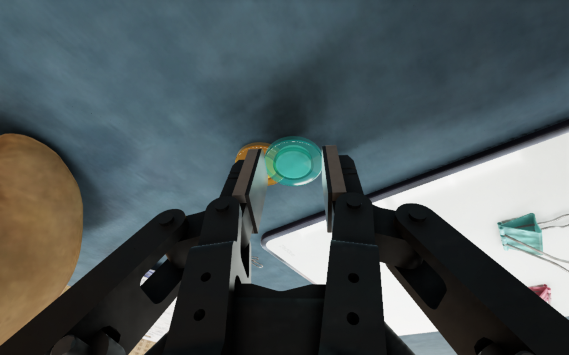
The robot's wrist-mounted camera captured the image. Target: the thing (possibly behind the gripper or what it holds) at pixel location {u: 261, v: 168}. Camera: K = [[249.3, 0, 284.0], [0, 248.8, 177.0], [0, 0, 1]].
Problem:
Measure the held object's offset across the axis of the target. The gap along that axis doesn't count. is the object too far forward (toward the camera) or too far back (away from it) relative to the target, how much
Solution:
too far forward, 13.5 mm

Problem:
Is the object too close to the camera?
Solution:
Yes.

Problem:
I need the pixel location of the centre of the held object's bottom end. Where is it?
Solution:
(293, 158)

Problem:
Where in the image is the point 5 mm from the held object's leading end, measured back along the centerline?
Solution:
(293, 164)

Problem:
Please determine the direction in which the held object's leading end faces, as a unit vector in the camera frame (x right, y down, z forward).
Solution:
[0.05, -0.68, 0.73]

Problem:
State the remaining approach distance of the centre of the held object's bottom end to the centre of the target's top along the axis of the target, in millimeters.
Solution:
4.0 mm

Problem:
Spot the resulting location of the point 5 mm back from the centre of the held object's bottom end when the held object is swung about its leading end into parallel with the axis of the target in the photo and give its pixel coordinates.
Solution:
(293, 165)

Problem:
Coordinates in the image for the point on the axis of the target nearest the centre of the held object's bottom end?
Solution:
(260, 173)

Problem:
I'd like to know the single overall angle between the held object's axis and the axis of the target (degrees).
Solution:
1 deg
